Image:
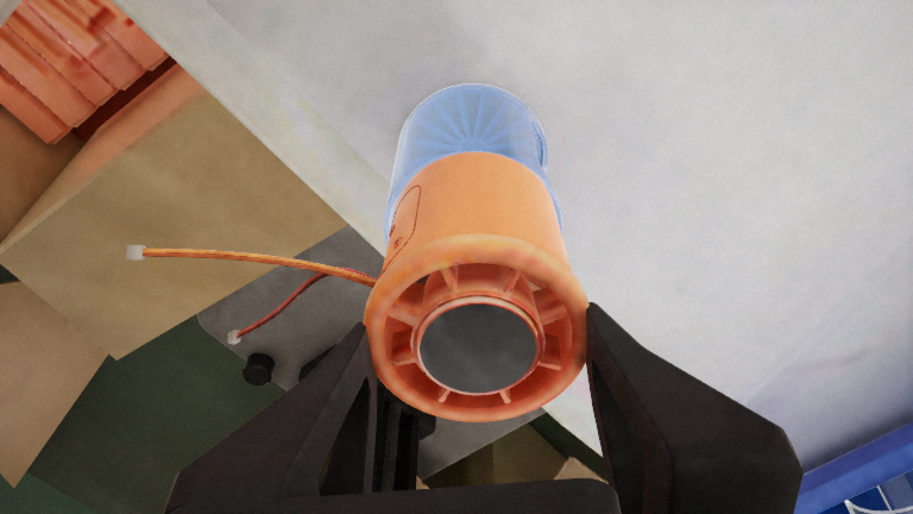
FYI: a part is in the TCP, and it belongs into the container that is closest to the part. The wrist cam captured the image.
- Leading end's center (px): (474, 223)
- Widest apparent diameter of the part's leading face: 161 px
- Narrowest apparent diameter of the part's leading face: 136 px
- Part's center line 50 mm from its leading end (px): (477, 327)
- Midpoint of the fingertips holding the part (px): (477, 330)
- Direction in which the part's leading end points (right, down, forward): [0.01, -0.56, 0.83]
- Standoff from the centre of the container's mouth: 1.7 mm
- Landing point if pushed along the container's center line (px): (474, 220)
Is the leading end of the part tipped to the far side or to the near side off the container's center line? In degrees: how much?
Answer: Far side, 1 deg
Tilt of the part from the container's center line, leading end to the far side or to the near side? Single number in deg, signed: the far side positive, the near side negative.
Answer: 1
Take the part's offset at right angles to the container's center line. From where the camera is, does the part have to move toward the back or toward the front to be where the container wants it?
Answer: back
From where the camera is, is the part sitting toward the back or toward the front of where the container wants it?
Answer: front
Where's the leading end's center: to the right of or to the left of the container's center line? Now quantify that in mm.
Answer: Right, 0.5 mm
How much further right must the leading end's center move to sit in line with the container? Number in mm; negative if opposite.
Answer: -0.5
